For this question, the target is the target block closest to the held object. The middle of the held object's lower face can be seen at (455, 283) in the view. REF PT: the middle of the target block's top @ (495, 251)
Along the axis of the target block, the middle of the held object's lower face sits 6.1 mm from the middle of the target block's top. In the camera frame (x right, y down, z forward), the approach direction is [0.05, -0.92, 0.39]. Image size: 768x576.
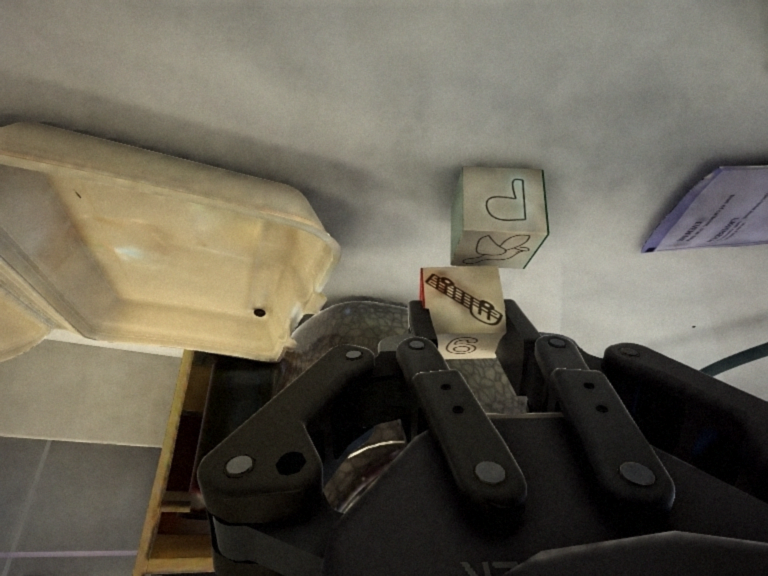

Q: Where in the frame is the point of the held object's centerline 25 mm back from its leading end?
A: (460, 338)
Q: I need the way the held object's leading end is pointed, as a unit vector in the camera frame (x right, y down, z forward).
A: [0.00, -0.88, 0.47]
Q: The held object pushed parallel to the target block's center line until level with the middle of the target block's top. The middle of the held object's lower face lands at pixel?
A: (455, 270)
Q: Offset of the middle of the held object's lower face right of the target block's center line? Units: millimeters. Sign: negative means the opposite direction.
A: -16.5
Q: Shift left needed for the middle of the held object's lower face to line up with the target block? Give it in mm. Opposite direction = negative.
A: -16.5
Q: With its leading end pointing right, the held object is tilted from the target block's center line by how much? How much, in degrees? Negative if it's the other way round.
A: -4
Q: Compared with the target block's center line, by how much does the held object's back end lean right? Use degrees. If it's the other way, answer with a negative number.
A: 4
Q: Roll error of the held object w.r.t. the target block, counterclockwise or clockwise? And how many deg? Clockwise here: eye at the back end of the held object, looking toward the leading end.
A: Counterclockwise, 4°
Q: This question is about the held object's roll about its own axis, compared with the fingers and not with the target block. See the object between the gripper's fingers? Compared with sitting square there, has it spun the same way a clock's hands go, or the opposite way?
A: It has spun the opposite way to a clock's hands, by 4°.
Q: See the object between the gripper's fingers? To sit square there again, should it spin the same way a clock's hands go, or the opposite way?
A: It should spin the same way as a clock's hands, by 4°.
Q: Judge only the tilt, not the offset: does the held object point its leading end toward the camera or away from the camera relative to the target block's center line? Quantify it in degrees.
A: Away, 4°
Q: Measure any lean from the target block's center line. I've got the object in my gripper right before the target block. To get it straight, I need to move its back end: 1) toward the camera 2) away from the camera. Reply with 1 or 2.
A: 2
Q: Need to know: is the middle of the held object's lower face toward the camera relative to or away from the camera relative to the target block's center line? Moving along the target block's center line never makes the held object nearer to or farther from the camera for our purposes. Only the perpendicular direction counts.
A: Away
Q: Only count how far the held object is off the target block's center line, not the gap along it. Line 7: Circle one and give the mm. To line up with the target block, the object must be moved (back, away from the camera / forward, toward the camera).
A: Forward, toward the camera, 15.5 mm
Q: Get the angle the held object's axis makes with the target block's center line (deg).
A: 6°
